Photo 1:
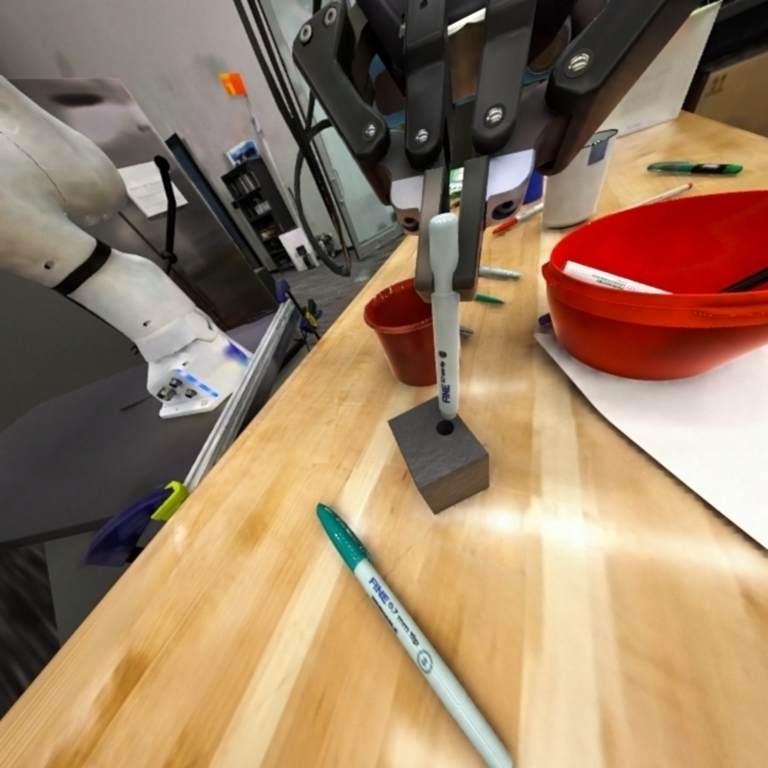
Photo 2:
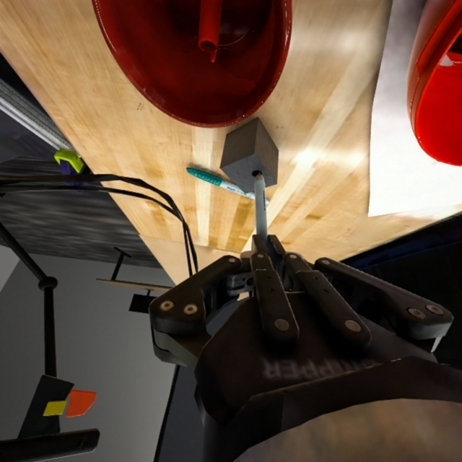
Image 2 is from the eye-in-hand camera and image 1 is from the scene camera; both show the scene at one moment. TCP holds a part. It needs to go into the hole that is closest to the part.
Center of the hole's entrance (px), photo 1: (445, 427)
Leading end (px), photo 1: (449, 420)
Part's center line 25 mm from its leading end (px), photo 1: (448, 395)
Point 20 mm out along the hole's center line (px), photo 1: (440, 408)
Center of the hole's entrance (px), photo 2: (256, 173)
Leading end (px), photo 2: (259, 172)
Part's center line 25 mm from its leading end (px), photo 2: (260, 191)
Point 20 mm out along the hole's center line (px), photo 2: (255, 189)
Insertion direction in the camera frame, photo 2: [0.13, -0.90, 0.41]
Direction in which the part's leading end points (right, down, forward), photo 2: [0.03, -0.91, 0.42]
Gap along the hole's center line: 1.4 mm
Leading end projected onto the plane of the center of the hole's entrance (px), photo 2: (259, 171)
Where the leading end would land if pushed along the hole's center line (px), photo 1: (449, 421)

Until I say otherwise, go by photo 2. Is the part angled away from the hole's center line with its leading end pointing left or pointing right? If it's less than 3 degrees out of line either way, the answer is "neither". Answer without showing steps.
Left

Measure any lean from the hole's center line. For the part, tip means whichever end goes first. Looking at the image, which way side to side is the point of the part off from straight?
Left

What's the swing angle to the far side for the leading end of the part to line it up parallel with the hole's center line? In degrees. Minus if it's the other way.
0

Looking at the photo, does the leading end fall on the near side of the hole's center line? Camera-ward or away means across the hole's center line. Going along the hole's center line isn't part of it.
Yes

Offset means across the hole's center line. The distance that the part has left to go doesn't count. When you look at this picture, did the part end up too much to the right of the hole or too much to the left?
right

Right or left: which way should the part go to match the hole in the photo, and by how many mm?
Left, 2.4 mm

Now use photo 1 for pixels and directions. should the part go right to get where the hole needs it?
no

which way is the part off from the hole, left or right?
right

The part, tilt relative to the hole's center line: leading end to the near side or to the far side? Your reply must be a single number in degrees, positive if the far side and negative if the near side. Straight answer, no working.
1

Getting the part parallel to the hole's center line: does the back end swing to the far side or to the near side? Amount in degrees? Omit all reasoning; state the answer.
1 degree to the far side
